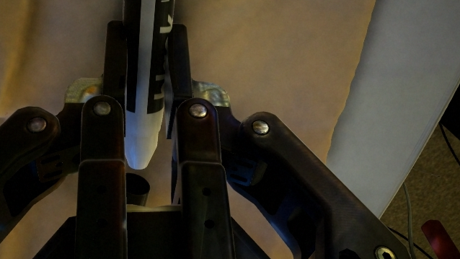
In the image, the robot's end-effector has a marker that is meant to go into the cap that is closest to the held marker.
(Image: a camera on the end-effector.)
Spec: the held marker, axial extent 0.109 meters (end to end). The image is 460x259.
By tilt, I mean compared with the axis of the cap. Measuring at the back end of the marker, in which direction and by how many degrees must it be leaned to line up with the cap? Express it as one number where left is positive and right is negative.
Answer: -13°
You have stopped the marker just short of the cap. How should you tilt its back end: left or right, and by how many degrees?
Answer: Right, 13°
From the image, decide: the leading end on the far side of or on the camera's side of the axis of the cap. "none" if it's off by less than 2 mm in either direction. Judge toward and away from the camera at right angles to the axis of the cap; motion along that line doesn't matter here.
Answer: Camera's side
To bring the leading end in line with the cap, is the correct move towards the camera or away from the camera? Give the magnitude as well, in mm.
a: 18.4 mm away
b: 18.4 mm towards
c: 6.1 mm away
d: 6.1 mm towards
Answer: c
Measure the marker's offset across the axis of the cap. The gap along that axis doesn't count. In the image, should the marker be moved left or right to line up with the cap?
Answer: Right
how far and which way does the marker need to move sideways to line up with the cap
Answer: 1.0 mm right
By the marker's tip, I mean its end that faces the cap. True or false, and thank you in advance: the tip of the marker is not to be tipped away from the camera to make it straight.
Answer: True
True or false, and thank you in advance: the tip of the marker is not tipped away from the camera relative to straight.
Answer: False
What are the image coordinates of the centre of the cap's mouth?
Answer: [133, 183]
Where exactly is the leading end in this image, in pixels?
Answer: [137, 163]
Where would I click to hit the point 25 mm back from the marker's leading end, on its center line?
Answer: [141, 111]
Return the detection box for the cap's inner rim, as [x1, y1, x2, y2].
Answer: [117, 173, 149, 194]
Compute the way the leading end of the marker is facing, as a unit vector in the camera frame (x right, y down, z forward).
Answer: [-0.11, 0.85, 0.52]
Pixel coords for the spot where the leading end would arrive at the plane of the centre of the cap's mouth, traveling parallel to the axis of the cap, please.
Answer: [128, 190]
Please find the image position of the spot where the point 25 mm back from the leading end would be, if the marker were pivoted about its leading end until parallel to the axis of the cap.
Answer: [155, 112]
